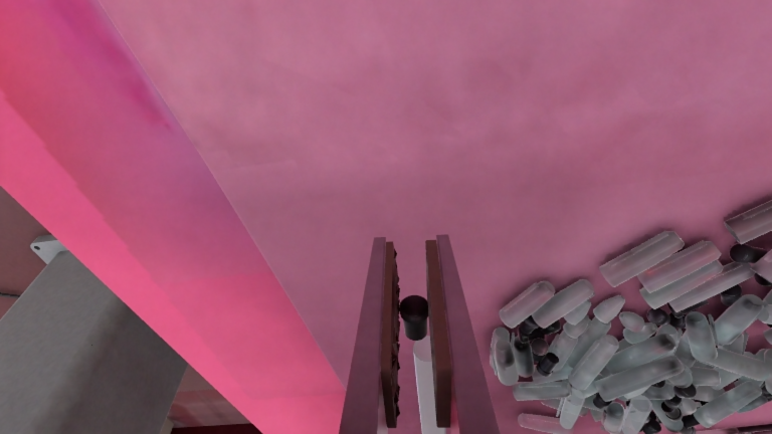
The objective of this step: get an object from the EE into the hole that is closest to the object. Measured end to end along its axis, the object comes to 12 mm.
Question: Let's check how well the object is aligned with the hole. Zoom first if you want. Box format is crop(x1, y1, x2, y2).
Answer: crop(360, 260, 470, 370)
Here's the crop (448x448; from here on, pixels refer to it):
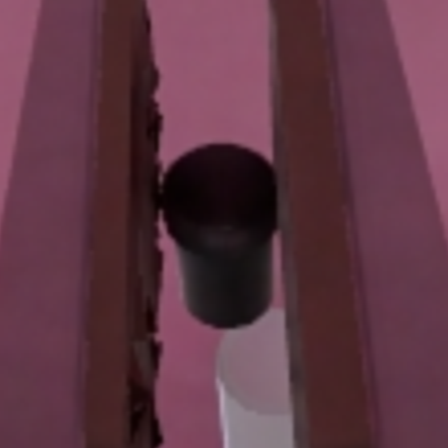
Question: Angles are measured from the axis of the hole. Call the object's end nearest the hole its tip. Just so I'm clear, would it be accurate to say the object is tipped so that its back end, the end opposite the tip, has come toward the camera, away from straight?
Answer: No
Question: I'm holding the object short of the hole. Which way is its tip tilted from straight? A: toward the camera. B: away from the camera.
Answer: A
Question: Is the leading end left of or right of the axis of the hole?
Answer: left
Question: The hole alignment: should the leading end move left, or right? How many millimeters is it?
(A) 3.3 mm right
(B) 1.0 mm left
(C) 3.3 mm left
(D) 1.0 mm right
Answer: A
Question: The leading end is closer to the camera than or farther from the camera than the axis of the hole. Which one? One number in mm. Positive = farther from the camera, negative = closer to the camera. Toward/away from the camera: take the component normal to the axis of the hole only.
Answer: 0.2
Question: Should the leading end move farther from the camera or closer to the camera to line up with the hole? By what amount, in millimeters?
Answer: 0.2 mm closer
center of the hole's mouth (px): (276, 361)
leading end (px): (228, 290)
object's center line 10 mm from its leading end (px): (220, 197)
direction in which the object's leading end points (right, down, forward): [0.09, 0.81, 0.57]
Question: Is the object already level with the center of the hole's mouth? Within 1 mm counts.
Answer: no
